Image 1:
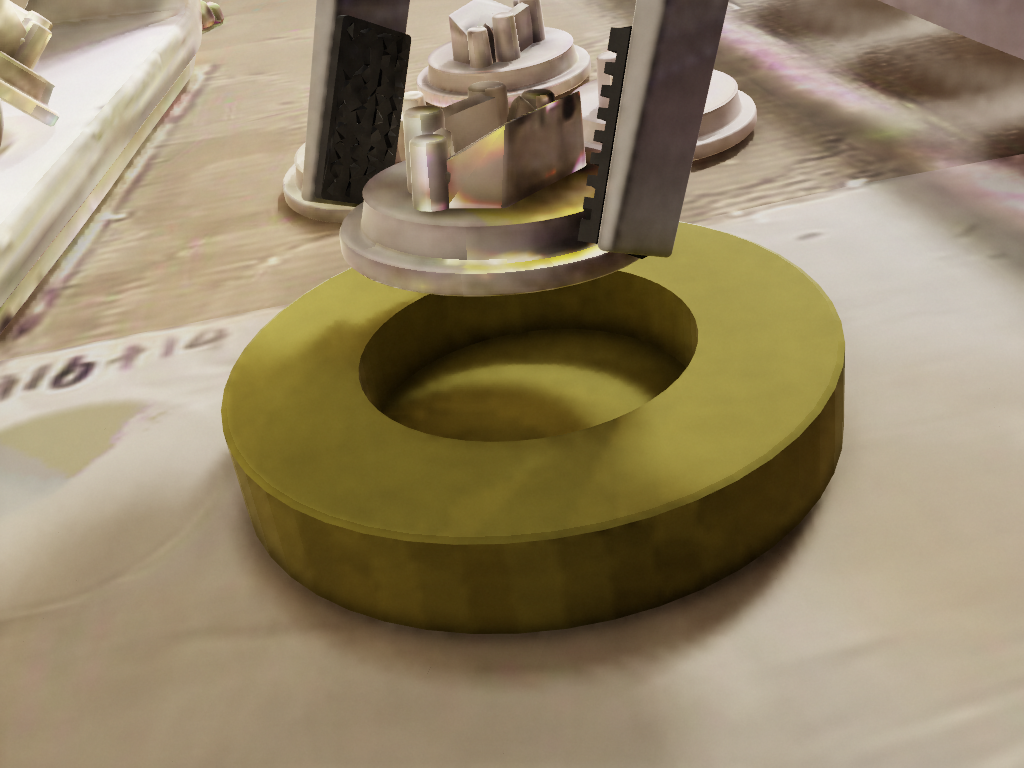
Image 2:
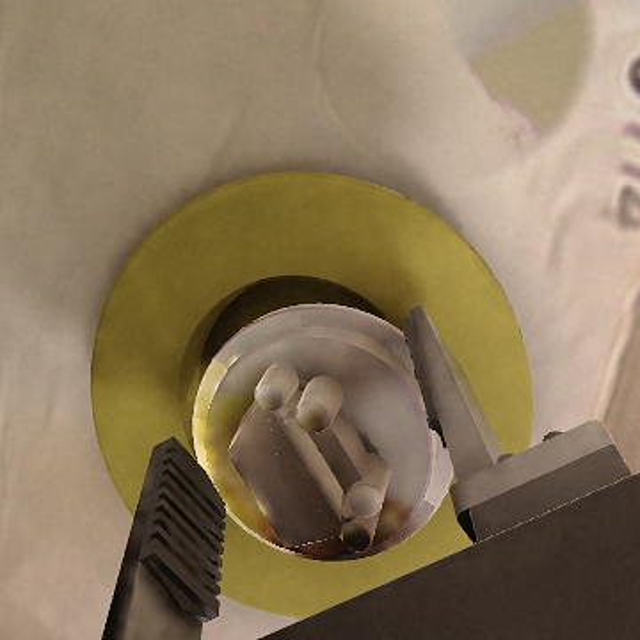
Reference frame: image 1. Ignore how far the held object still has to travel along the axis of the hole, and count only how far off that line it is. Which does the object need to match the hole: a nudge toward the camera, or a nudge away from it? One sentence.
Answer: It needs a nudge toward the camera.

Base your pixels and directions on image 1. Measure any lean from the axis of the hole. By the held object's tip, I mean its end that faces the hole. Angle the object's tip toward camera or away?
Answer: away

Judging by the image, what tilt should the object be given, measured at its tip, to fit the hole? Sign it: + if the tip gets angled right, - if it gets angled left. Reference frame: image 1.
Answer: 4°

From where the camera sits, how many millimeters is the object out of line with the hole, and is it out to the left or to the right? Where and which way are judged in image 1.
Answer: 1.8 mm, to the left

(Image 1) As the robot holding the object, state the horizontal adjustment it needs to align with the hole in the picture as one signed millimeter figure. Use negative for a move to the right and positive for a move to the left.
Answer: -1.8 mm
